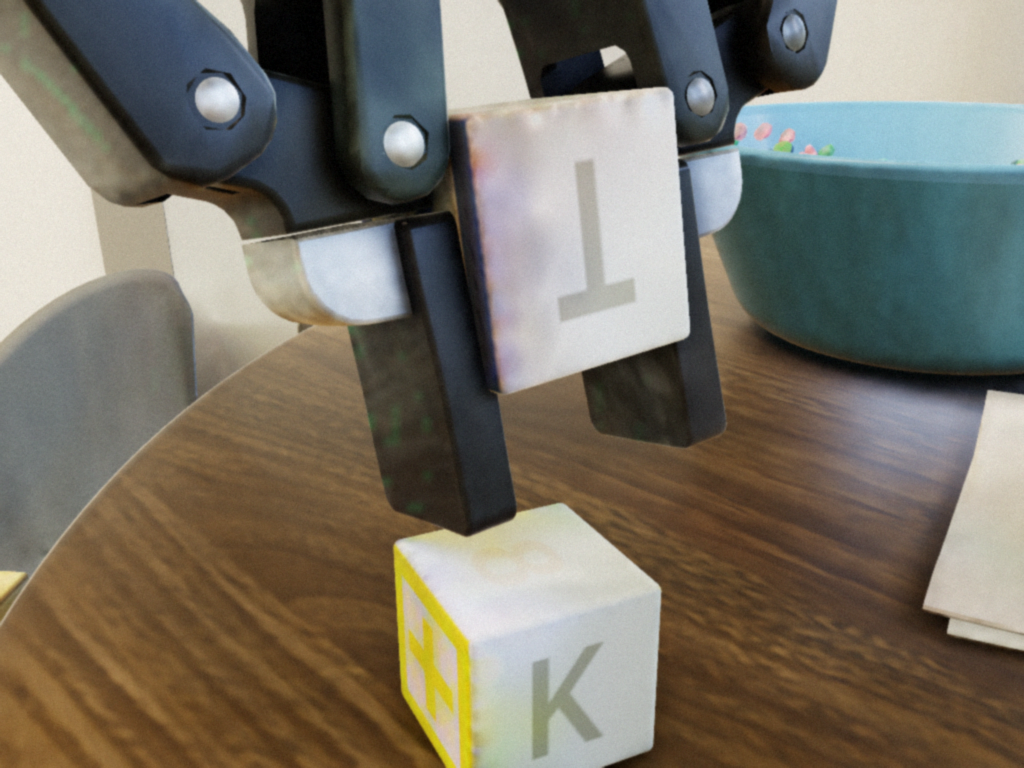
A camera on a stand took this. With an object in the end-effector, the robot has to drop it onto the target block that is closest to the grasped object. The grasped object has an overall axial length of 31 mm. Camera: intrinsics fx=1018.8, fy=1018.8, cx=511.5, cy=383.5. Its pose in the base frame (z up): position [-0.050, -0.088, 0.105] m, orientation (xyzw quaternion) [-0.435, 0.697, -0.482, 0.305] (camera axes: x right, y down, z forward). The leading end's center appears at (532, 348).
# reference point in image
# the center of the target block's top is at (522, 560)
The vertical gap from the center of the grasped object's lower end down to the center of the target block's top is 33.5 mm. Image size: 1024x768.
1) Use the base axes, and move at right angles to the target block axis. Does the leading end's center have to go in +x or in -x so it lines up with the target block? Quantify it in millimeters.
+x, 3.9 mm
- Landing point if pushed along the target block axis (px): (532, 574)
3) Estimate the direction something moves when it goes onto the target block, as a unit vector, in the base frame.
[0.00, 0.00, -1.00]
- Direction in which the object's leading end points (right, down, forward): [0.11, 0.95, 0.28]
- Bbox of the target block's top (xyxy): [390, 498, 665, 641]
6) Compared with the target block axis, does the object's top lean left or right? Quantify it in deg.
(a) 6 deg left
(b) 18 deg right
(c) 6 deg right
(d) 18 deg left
a
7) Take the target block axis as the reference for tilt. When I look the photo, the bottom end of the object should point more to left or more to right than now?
left
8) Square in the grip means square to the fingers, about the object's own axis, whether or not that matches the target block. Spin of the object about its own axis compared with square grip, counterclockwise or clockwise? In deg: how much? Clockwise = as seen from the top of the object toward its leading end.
Clockwise, 1 deg
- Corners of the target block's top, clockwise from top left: (390, 538), (563, 498), (665, 585), (468, 641)
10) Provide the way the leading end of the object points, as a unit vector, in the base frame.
[-0.11, -0.07, -0.99]
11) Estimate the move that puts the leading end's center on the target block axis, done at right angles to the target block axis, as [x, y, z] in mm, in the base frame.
[3.9, -0.4, 0.0]
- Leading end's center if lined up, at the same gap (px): (521, 339)
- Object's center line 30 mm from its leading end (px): (506, 110)
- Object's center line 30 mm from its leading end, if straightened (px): (532, 110)
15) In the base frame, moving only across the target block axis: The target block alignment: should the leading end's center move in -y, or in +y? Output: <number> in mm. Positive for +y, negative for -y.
-0.4
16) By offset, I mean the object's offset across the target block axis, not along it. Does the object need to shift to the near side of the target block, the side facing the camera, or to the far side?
far
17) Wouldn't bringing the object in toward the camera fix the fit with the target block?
No
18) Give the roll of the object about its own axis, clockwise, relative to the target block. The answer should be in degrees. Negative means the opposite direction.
-9
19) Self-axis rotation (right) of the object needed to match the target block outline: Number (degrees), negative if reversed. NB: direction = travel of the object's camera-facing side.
-9
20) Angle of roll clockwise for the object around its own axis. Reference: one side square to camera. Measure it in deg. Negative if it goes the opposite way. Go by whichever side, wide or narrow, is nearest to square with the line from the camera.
-34
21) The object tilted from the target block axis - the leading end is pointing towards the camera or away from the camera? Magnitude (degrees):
Towards, 4 deg
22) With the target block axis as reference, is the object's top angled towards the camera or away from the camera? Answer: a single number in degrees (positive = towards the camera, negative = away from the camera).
-4
